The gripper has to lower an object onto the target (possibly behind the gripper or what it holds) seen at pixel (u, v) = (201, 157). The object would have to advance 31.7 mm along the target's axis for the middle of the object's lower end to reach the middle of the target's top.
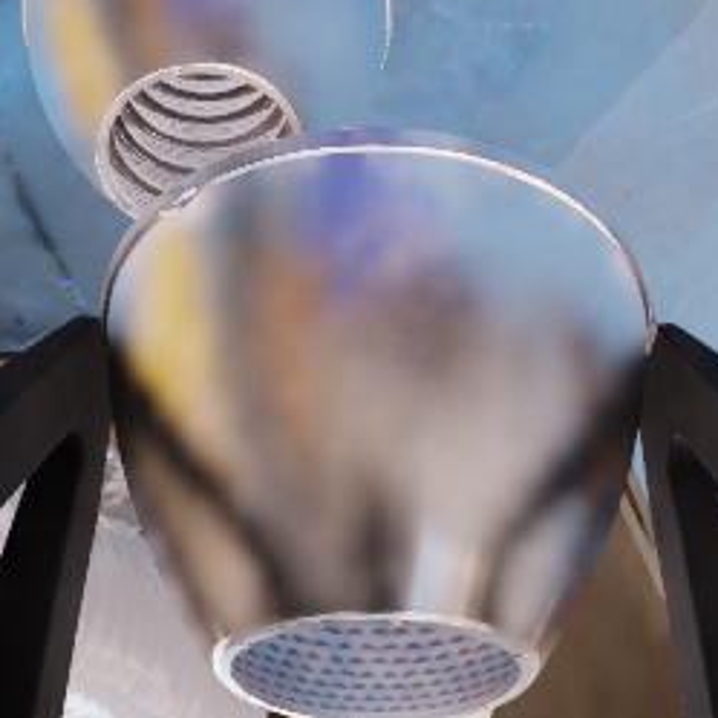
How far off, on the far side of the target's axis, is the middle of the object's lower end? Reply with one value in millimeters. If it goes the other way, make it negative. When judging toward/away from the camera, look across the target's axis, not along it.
11.0

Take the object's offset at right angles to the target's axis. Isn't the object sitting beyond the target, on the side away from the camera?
Yes

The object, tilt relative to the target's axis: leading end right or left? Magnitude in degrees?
Right, 9 degrees

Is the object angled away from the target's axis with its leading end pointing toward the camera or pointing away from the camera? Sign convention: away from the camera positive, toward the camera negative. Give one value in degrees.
-1
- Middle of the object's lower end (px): (376, 352)
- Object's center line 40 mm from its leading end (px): (375, 638)
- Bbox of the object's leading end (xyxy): [103, 124, 650, 498]
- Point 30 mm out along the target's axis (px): (200, 298)
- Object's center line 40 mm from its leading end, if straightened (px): (436, 630)
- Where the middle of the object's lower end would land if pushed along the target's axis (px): (346, 203)
